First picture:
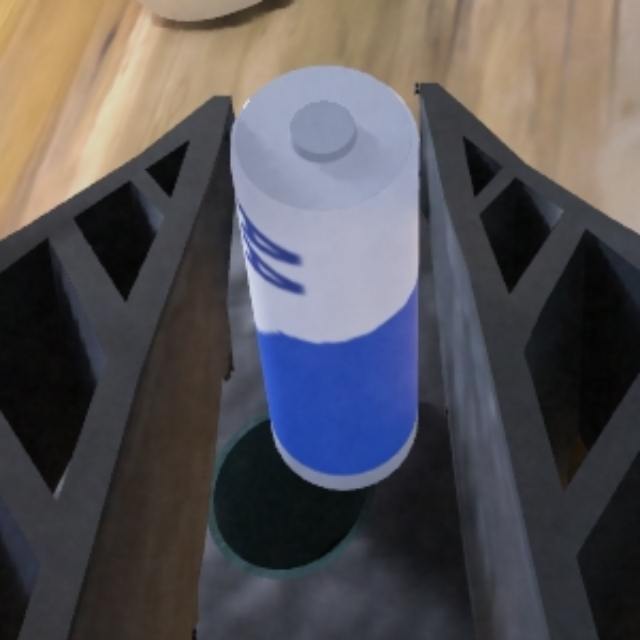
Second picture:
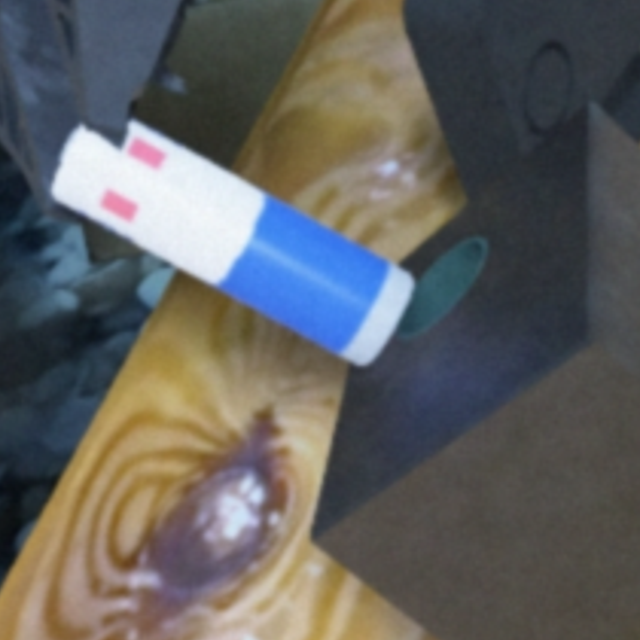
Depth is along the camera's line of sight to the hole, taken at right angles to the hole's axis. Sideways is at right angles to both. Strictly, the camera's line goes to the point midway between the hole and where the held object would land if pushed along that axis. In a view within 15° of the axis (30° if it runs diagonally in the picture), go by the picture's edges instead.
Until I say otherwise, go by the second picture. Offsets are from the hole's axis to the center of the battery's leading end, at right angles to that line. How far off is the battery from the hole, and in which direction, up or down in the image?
8.0 mm down

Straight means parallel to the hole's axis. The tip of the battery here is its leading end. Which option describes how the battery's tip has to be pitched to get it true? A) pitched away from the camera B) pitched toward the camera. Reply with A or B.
A

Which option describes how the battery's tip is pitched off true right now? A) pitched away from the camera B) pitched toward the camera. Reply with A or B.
B

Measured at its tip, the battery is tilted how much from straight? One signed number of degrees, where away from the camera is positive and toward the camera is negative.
-9°

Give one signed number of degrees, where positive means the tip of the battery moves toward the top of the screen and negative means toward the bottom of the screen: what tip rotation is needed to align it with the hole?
-11
